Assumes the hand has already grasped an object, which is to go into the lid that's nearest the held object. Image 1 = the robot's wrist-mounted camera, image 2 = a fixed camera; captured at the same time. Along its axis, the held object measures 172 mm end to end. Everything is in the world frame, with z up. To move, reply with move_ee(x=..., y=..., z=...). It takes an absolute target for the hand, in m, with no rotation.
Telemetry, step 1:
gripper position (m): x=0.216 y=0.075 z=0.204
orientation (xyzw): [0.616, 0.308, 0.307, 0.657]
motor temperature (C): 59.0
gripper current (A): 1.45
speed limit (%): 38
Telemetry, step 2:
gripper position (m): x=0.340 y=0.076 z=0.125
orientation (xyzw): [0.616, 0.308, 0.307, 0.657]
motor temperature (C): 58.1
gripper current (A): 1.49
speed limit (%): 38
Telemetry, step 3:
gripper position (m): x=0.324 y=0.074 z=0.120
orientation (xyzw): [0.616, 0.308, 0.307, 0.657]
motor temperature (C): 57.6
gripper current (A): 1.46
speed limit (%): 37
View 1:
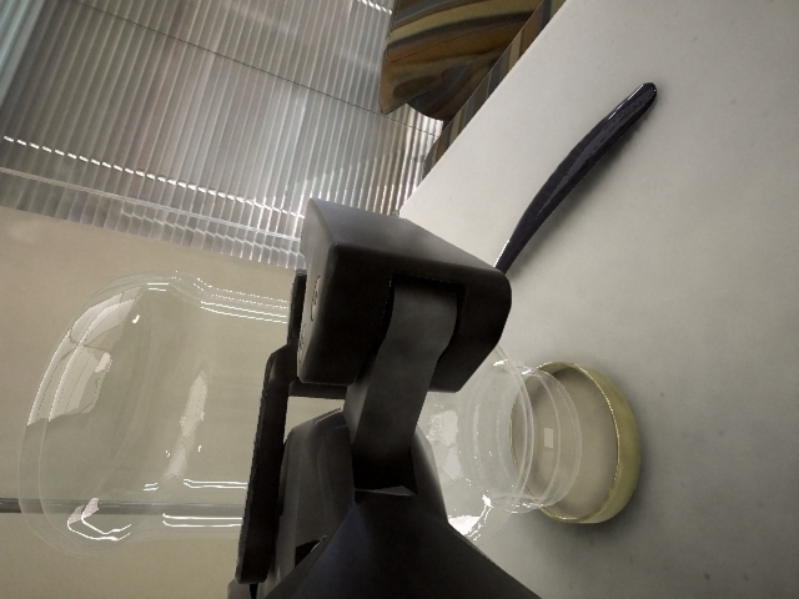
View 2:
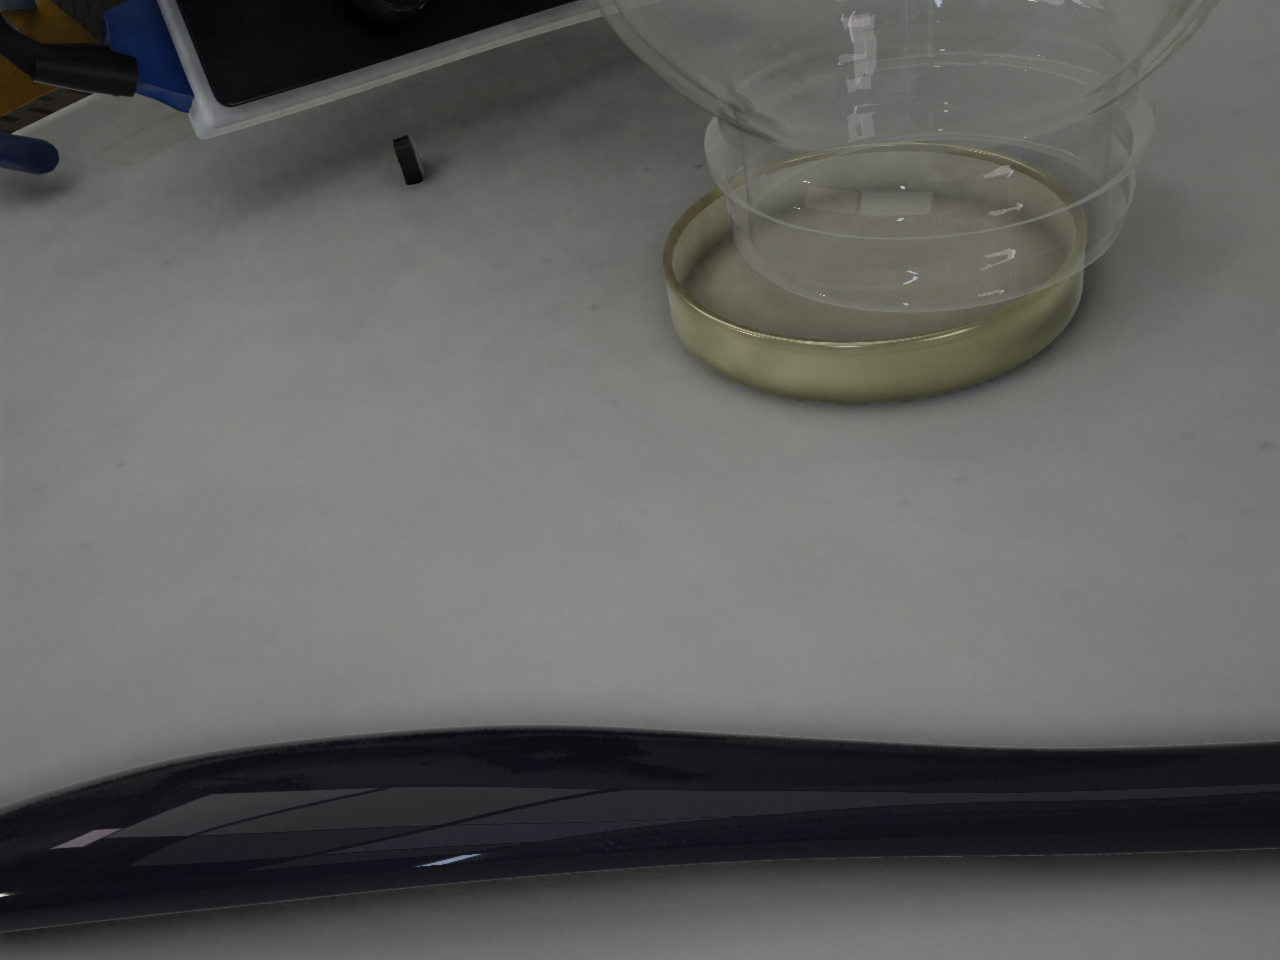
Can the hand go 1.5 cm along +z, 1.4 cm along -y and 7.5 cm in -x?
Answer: move_ee(x=0.249, y=0.060, z=0.135)
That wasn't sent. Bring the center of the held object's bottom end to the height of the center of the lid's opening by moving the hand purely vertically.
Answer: move_ee(x=0.324, y=0.074, z=0.116)
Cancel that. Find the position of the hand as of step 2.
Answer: x=0.340 y=0.076 z=0.125
